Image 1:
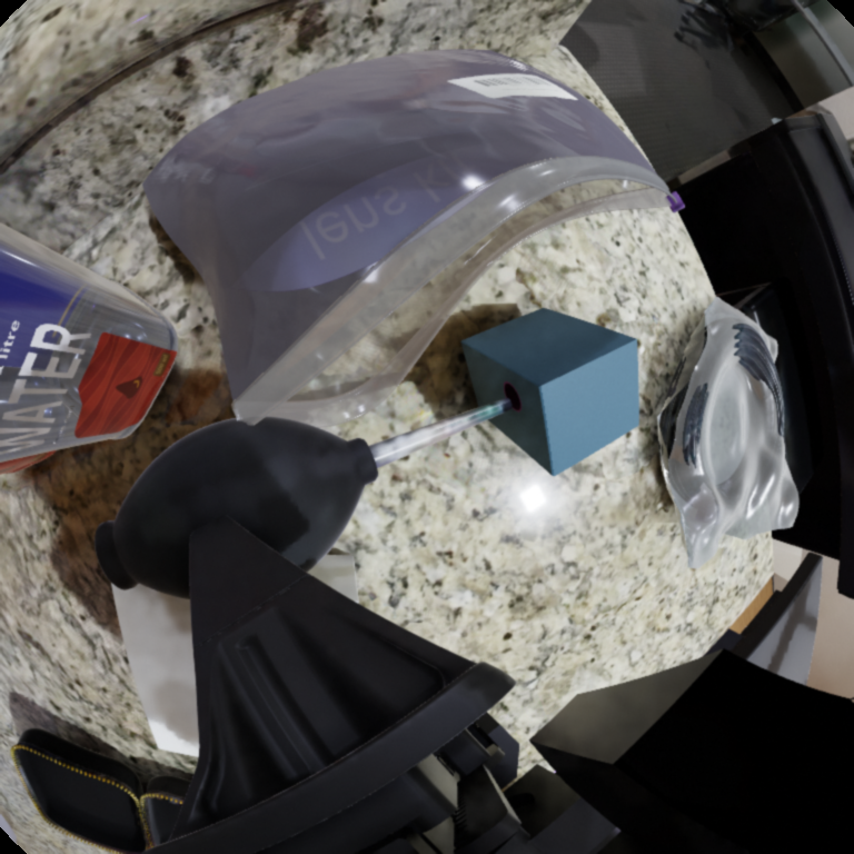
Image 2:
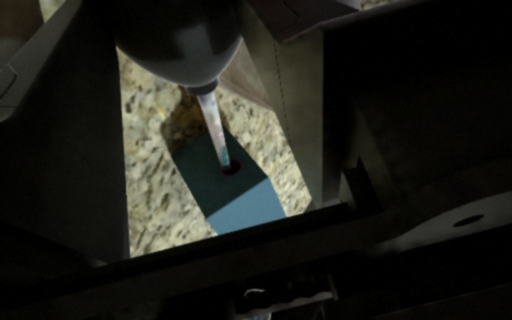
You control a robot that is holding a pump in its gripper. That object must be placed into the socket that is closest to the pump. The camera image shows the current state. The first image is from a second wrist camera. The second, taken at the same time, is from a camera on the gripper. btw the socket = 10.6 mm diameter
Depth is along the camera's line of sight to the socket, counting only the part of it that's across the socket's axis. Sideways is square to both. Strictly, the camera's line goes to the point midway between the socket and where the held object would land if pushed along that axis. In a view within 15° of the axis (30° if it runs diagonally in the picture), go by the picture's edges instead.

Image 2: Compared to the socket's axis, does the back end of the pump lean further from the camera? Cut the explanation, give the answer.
No
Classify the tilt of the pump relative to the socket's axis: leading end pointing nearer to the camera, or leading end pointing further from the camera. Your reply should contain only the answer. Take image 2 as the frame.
Further
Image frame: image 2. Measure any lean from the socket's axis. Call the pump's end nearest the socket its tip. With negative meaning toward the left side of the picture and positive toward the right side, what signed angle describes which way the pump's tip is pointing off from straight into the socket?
-8.6°
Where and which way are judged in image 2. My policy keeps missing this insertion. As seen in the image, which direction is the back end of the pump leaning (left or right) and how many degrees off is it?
Right, 8.6 degrees
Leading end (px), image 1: (510, 402)
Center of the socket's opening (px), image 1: (512, 396)
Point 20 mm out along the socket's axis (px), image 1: (464, 419)
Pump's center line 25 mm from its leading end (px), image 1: (451, 426)
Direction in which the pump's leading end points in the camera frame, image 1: [0.88, -0.34, 0.32]
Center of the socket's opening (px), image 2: (231, 167)
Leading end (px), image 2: (226, 168)
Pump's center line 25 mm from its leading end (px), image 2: (216, 136)
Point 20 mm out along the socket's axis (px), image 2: (217, 142)
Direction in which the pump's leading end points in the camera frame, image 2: [0.12, 0.64, 0.75]
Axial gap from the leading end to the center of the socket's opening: 0.9 mm
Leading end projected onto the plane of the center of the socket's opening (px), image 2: (227, 169)
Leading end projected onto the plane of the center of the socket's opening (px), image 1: (512, 401)
